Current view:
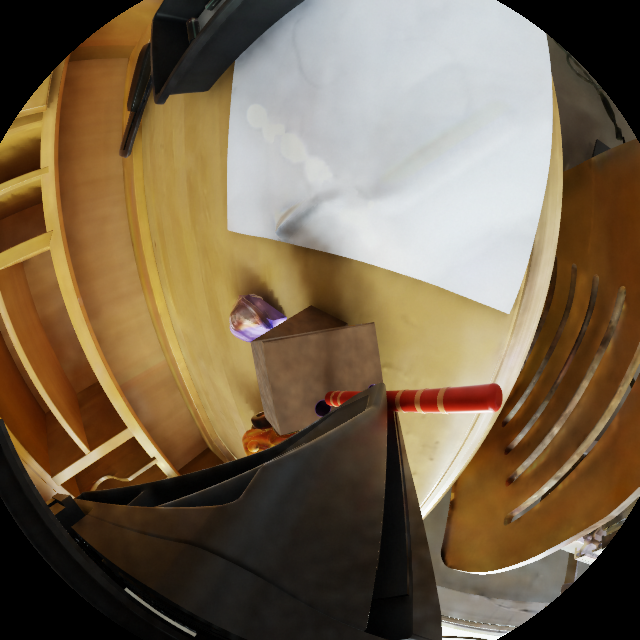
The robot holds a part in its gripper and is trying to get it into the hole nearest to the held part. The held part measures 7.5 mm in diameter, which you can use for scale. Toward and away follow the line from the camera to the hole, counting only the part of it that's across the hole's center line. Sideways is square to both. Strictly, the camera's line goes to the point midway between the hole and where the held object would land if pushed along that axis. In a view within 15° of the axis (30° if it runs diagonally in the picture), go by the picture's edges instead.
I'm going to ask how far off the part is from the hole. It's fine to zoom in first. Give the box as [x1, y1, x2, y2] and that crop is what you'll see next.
[290, 350, 390, 450]
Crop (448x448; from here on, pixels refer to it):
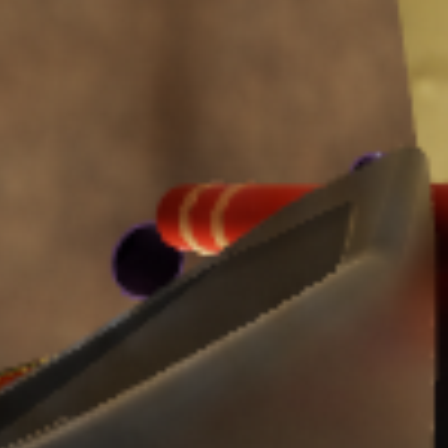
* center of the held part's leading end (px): [179, 216]
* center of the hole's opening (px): [148, 261]
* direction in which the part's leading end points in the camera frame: [-0.43, 0.24, 0.87]
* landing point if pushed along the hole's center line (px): [170, 212]
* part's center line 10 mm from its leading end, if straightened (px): [224, 234]
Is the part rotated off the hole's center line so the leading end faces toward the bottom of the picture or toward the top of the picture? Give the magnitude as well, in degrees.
9° down
